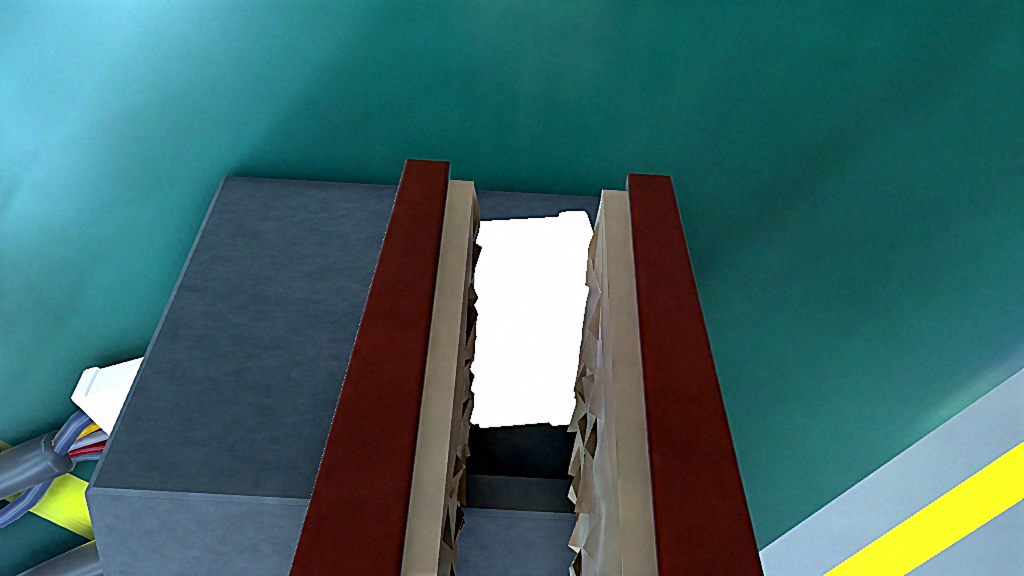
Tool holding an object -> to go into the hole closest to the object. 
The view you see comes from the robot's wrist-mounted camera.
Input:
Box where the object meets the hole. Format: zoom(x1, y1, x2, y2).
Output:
zoom(340, 40, 770, 470)
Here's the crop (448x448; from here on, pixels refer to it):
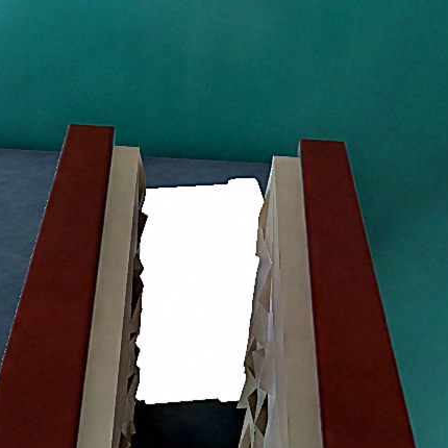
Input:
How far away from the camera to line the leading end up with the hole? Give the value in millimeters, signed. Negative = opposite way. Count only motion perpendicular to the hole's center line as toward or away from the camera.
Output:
-4
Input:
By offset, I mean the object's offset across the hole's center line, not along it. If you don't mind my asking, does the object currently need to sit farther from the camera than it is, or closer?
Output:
closer
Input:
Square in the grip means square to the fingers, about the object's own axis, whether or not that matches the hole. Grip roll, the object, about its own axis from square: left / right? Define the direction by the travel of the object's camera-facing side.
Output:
right
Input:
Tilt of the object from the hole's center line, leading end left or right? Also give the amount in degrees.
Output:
left, 0.8°
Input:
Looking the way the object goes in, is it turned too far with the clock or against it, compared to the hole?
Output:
Against it
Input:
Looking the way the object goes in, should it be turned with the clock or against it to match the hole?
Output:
With it
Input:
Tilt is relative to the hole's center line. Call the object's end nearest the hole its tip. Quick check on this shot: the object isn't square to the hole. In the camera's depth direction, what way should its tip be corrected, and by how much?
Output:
Toward the camera, 4.4°
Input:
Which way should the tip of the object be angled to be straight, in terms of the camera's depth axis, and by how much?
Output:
Toward the camera, 4.4°
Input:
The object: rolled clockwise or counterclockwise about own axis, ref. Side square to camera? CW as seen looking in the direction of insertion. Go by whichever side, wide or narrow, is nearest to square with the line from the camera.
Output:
counterclockwise
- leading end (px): x=186, y=384
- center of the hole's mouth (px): x=178, y=422
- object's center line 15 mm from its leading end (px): x=198, y=253
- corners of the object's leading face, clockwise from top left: x=128, y=368, x=234, y=360, x=245, y=401, x=136, y=410
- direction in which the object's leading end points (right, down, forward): [-0.06, 0.76, 0.65]
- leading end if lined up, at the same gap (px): x=178, y=419
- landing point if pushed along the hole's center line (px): x=186, y=387
